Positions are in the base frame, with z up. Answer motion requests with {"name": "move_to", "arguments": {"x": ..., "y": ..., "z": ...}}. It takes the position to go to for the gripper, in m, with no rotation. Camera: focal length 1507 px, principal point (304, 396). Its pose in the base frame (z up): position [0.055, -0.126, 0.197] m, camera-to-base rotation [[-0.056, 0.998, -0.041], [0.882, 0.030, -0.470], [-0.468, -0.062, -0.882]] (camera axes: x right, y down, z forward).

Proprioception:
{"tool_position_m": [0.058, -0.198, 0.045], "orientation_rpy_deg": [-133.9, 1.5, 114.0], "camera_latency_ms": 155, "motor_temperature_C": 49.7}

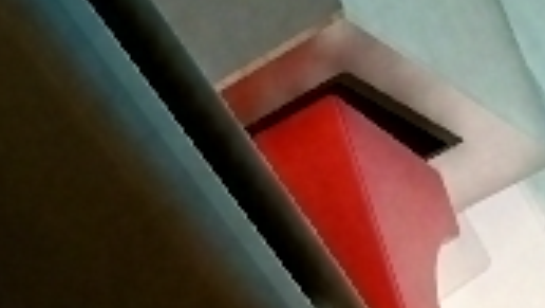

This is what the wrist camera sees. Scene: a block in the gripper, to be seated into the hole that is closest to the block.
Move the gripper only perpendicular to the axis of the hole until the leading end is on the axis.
{"name": "move_to", "arguments": {"x": 0.058, "y": -0.198, "z": 0.043}}
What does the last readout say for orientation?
[-133.9, 1.5, 114.0]
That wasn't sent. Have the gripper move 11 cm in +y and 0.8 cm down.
{"name": "move_to", "arguments": {"x": 0.058, "y": -0.088, "z": 0.037}}
